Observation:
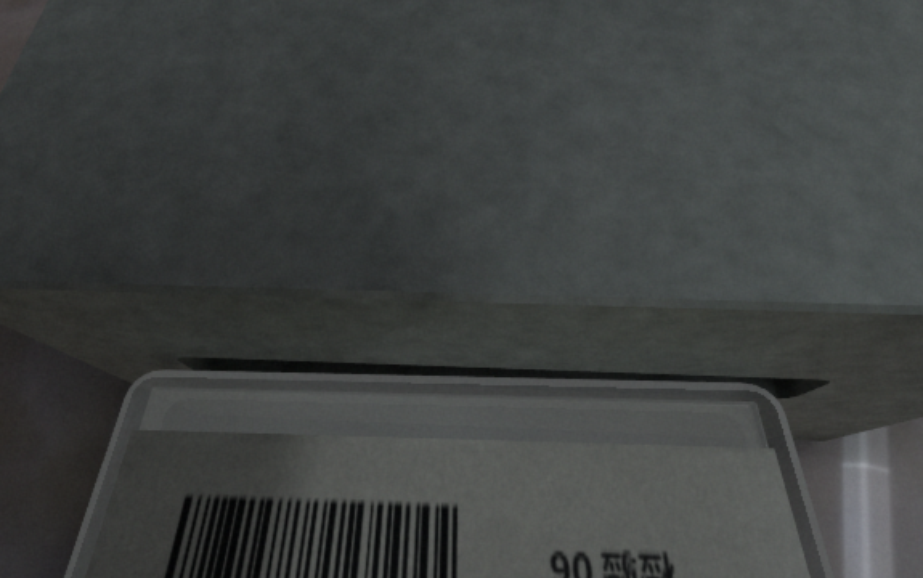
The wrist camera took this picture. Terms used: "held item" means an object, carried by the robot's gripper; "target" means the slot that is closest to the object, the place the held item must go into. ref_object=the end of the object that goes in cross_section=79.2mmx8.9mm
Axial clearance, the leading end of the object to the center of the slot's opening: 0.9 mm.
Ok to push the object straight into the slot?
Not yet. Tilt the object's tail end 5.1° away from the viewer, pivoting on its leading end. Move the object 6 mm to the right and 1 mm away from the viewer. Then guide it straight in.
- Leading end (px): (446, 382)
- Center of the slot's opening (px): (489, 378)
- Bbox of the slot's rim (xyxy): [171, 356, 837, 399]
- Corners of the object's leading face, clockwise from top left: (140, 362), (773, 379), (740, 401), (172, 384)
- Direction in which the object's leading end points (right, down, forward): [0.04, -0.85, 0.52]
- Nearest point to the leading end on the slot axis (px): (489, 385)
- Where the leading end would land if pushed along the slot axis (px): (446, 375)
